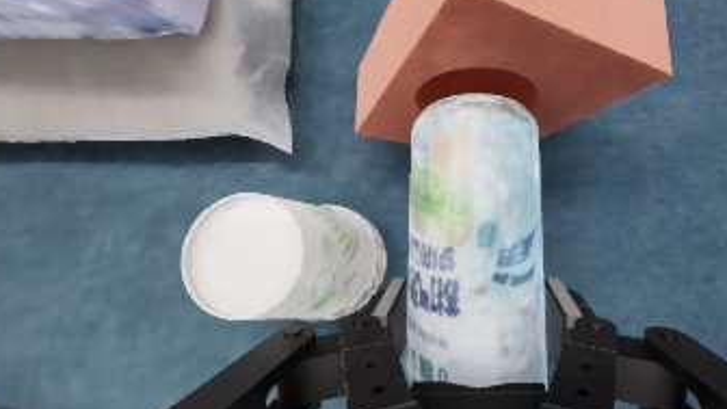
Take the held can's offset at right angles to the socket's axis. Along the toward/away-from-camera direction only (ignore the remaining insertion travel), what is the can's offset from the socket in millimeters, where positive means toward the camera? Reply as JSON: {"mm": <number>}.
{"mm": 8.7}
